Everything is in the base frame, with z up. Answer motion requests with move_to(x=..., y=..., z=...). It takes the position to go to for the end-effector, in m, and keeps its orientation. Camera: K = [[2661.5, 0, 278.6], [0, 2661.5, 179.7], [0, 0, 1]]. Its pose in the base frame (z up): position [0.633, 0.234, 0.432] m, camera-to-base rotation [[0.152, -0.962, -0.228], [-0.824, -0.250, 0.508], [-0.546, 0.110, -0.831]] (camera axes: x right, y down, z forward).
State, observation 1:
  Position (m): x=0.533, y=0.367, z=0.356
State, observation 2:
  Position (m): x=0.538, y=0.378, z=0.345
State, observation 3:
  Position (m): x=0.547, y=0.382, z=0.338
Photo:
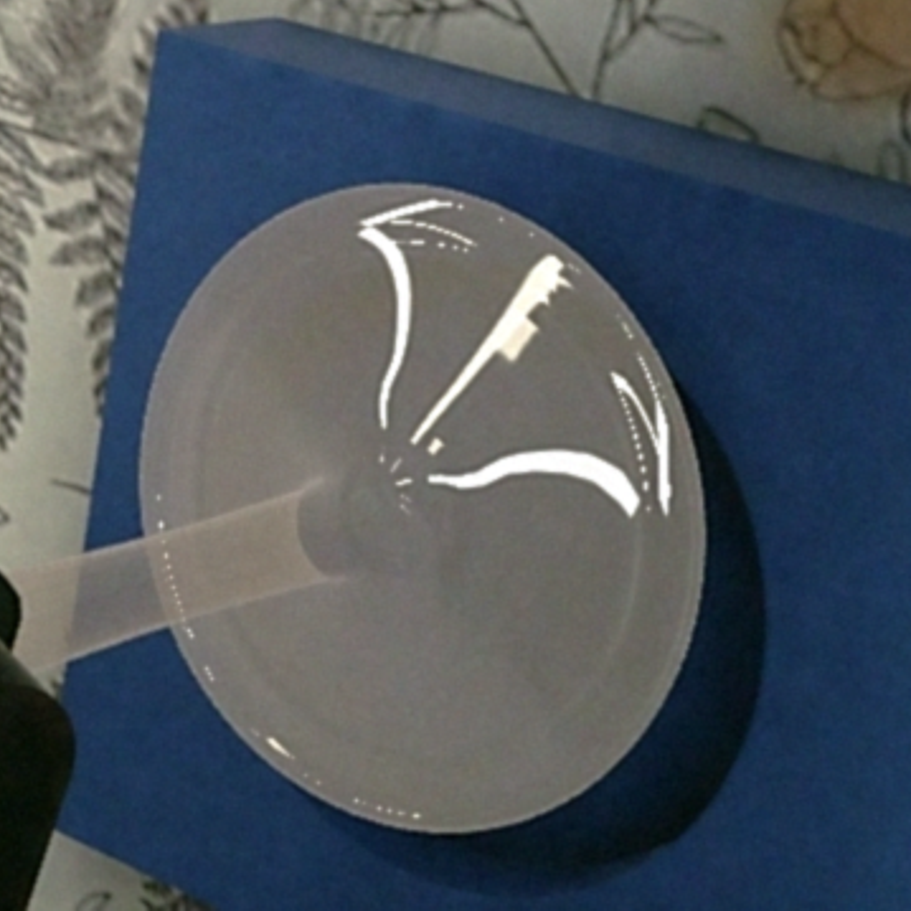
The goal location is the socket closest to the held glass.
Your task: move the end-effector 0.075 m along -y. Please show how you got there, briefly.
Now at x=0.547, y=0.382, z=0.338
Move by x=0.000, y=-0.075, z=0.000
x: 0.547 + 0.000 = 0.547
y: 0.382 - 0.075 = 0.307
z: 0.338 + 0.000 = 0.338
=> move_to(x=0.547, y=0.307, z=0.338)
